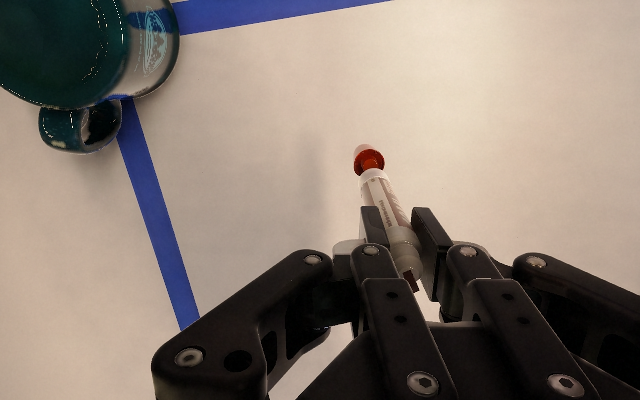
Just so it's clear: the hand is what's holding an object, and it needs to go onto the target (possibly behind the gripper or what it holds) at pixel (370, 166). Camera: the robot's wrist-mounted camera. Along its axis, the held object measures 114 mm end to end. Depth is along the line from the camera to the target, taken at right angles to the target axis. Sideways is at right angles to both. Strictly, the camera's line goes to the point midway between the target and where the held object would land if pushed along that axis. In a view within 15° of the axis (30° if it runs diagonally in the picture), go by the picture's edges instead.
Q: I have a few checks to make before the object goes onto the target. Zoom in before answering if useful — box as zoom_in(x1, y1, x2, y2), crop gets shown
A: zoom_in(330, 130, 430, 230)
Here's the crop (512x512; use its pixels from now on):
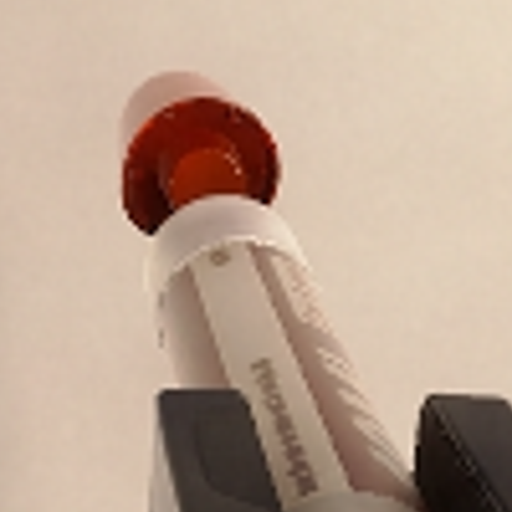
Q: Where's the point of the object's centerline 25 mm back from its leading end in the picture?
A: [250, 344]
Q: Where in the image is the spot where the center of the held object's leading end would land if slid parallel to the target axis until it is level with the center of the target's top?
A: [220, 265]
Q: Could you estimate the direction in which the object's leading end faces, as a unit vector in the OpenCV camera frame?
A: [0.00, -0.35, 0.94]
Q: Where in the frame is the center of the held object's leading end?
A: [221, 269]
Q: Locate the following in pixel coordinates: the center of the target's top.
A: [208, 187]
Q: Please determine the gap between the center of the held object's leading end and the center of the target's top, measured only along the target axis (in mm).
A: 1.4 mm
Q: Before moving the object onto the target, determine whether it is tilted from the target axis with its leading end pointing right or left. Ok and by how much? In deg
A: Right, 1°
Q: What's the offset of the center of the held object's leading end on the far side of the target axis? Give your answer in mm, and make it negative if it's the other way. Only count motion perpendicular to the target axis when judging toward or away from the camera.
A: 9.0
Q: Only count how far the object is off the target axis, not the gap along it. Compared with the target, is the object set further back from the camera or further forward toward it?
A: Further back
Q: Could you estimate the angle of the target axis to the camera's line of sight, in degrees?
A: 17°
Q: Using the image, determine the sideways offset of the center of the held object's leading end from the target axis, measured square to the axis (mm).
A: 9.4 mm
